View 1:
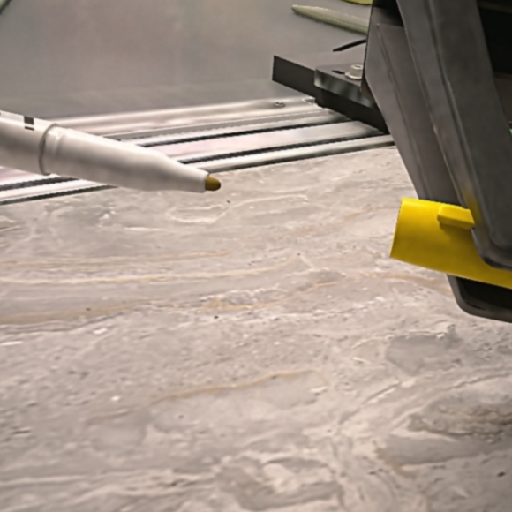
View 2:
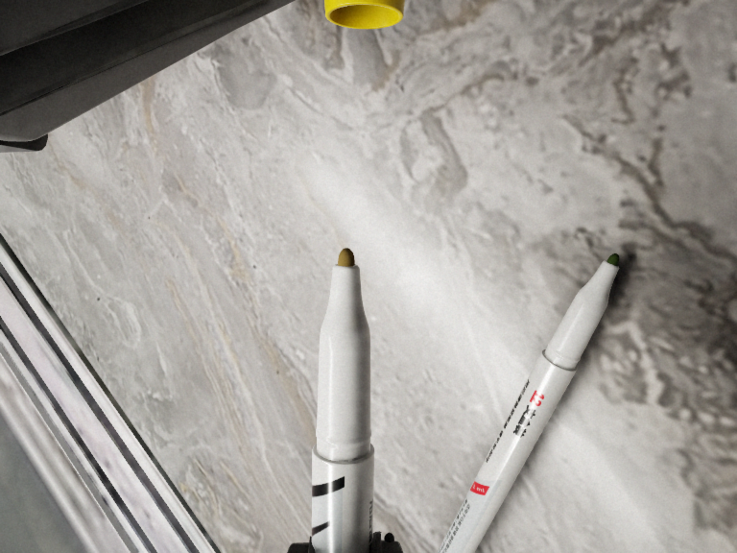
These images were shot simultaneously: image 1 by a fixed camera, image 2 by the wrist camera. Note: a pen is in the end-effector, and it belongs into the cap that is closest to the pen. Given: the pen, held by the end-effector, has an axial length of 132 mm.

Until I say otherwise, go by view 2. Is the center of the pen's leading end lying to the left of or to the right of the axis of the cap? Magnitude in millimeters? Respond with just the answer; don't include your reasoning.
left, 2.4 mm

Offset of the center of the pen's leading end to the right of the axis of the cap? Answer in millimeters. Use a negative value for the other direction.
-2.4

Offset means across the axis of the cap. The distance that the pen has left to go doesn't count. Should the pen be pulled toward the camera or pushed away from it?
pulled

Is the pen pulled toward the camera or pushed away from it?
pushed

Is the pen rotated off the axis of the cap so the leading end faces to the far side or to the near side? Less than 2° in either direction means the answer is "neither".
neither

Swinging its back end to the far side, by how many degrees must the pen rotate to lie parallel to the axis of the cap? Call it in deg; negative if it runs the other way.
-1.1

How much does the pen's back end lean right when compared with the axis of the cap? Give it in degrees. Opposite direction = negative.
-0.7

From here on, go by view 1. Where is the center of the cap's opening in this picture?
[395, 227]

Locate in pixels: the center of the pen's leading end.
[220, 186]

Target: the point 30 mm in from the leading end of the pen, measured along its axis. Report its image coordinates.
[63, 152]

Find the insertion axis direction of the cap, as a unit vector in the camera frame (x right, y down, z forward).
[0.98, 0.21, -0.06]

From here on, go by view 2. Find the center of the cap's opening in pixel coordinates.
[364, 17]

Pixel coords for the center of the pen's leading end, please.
[346, 247]

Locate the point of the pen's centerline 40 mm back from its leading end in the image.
[342, 492]

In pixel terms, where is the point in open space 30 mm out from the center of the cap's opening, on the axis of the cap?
[362, 232]

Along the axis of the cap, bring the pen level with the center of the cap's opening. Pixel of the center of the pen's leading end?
[347, 22]

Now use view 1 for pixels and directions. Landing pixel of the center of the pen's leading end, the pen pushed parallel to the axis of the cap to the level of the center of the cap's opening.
[396, 224]
